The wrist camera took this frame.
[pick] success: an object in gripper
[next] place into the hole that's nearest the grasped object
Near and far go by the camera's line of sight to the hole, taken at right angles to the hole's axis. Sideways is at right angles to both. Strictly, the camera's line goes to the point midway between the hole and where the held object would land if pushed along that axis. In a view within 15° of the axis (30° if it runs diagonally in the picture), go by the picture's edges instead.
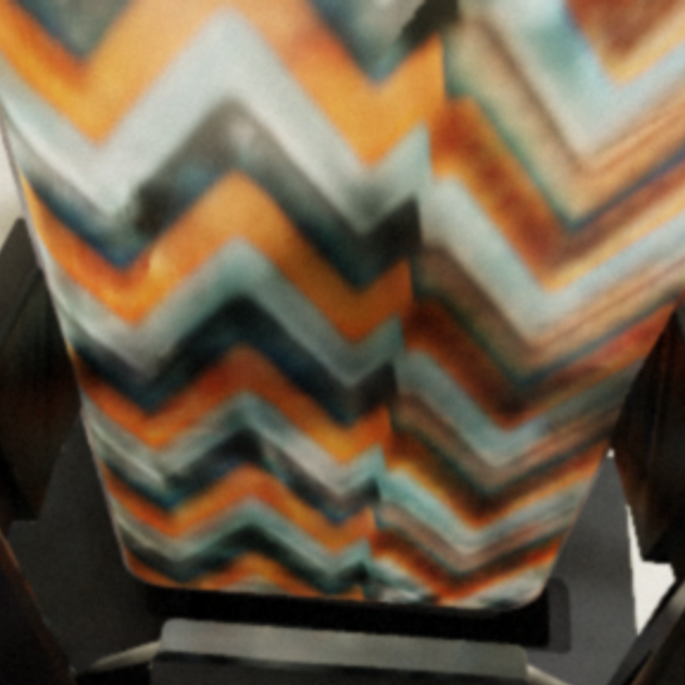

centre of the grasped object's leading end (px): [331, 573]
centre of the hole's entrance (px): [364, 596]
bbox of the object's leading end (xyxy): [141, 533, 518, 615]
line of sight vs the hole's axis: 19.0°
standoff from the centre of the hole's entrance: 0.68 cm
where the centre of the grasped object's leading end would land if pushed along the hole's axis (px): [328, 583]
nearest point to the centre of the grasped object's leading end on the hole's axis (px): [369, 586]
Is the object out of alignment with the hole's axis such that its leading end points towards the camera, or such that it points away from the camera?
towards
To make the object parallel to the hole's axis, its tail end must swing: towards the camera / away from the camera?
towards
